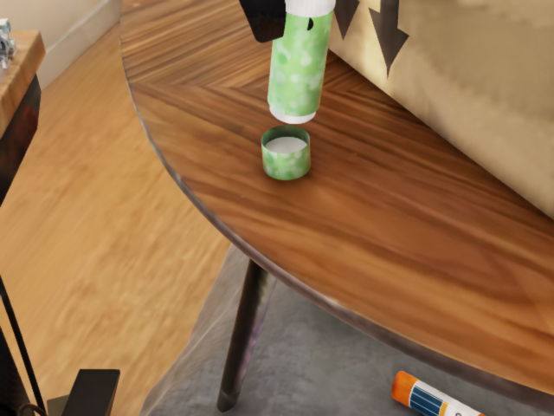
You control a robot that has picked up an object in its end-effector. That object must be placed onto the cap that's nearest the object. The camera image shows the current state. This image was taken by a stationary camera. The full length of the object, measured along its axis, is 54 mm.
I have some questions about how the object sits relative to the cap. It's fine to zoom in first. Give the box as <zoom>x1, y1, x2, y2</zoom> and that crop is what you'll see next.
<zoom>140, 0, 420, 280</zoom>
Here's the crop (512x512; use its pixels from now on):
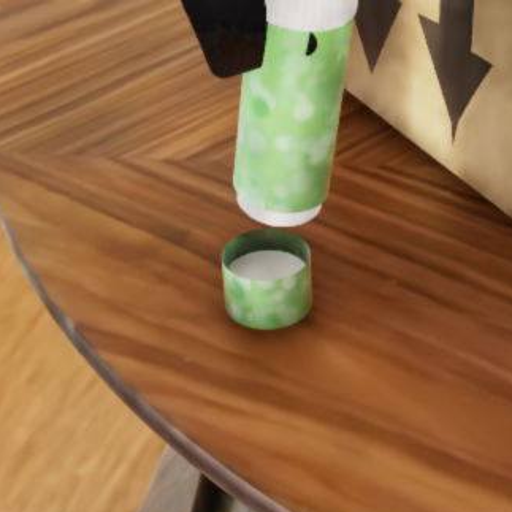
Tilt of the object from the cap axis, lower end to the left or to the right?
Left
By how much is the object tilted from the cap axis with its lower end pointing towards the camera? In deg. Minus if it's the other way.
-1
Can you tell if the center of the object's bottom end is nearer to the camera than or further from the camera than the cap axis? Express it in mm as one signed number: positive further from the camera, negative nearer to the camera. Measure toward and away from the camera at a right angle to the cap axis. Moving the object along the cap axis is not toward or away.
-7.9
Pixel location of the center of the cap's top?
(267, 272)
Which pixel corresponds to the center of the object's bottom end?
(278, 204)
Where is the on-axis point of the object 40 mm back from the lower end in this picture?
(299, 17)
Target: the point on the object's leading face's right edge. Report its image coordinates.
(320, 207)
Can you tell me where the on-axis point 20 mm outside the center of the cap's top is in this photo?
(262, 192)
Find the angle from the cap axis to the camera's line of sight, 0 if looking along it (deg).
53°
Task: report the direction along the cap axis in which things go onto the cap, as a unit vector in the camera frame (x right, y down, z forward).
[0.05, 0.75, 0.66]
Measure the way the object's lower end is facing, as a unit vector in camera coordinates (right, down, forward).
[-0.08, 0.73, 0.68]
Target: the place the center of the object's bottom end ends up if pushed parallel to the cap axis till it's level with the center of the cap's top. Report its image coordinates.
(283, 295)
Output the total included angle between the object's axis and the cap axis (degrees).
8°
